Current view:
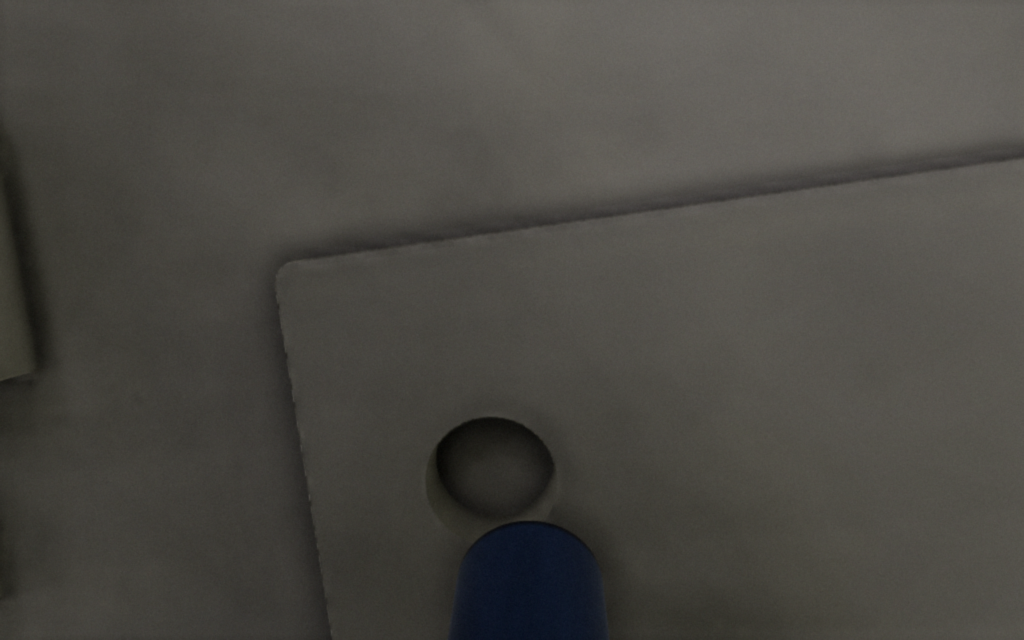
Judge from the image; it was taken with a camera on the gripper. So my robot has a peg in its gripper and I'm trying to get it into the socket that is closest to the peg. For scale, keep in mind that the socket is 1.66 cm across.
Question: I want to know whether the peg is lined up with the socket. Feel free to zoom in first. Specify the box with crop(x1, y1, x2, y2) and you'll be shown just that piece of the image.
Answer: crop(300, 240, 700, 640)
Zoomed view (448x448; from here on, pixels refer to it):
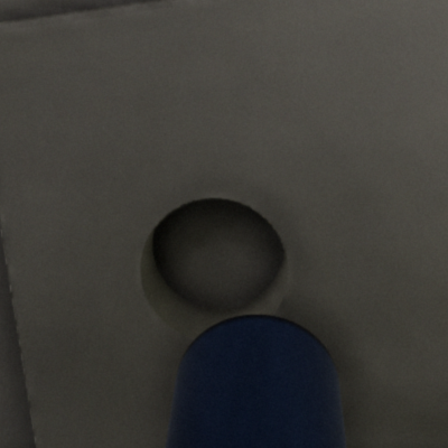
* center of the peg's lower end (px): (257, 385)
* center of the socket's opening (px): (214, 270)
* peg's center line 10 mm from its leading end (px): (256, 445)
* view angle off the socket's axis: 15°
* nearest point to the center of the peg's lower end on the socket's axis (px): (206, 321)
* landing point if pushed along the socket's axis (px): (257, 325)
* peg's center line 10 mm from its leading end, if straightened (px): (257, 425)
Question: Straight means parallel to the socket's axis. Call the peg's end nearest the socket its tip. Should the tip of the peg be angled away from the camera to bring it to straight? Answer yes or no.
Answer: yes
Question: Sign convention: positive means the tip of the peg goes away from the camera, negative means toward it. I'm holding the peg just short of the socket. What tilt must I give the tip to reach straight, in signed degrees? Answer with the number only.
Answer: 11
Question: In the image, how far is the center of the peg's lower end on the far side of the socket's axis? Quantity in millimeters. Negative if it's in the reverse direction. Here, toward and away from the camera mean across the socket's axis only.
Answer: +6.1
